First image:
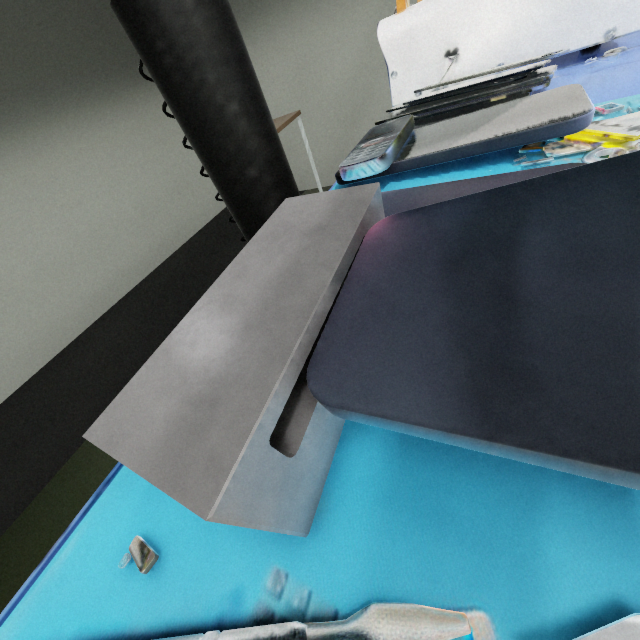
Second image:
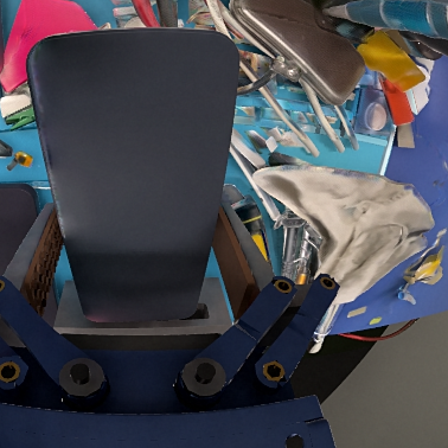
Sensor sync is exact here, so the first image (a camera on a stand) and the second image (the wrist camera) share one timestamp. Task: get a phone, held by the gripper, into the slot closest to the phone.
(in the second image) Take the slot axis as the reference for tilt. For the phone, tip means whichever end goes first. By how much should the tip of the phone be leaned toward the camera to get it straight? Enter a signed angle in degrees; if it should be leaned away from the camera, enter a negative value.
9°
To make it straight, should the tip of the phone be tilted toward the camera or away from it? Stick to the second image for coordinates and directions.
The tip should be tilted 9° toward the camera.
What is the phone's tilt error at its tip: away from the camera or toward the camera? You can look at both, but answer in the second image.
The tip is off by 9° away from the camera.
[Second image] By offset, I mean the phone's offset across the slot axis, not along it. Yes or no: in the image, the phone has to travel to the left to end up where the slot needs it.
No
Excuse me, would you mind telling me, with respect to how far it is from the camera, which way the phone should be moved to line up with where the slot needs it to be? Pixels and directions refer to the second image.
Farther from the camera
